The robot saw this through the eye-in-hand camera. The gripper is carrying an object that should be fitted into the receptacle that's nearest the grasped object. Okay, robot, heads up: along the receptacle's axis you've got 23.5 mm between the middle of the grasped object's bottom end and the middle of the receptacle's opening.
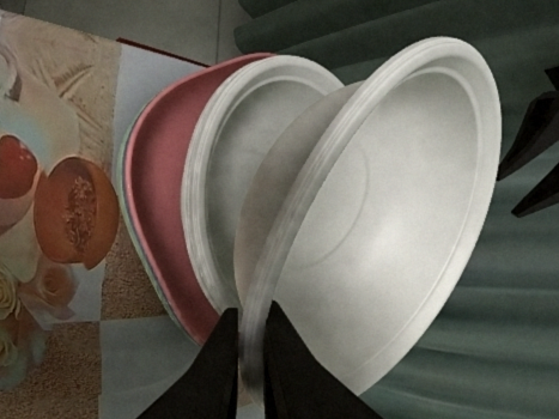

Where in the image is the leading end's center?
[320, 204]
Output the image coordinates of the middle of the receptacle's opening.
[314, 200]
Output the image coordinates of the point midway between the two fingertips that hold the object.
[250, 321]
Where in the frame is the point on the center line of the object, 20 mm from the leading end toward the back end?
[360, 225]
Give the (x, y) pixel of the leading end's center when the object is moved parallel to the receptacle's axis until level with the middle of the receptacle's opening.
[276, 204]
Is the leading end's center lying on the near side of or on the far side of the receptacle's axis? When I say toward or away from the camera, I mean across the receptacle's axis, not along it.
Near side
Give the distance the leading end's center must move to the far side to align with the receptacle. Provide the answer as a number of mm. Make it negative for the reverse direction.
26.1
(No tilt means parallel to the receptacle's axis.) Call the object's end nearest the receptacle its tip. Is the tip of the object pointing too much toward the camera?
No
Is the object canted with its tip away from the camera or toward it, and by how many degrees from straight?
Tip away from the camera, 2°
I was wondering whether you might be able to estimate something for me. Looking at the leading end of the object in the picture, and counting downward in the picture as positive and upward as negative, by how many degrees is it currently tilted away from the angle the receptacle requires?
-23°
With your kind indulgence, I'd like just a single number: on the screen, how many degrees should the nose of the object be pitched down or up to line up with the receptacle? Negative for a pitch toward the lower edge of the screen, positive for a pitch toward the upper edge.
-23°
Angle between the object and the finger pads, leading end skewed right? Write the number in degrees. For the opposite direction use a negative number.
-37
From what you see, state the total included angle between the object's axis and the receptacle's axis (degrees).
23
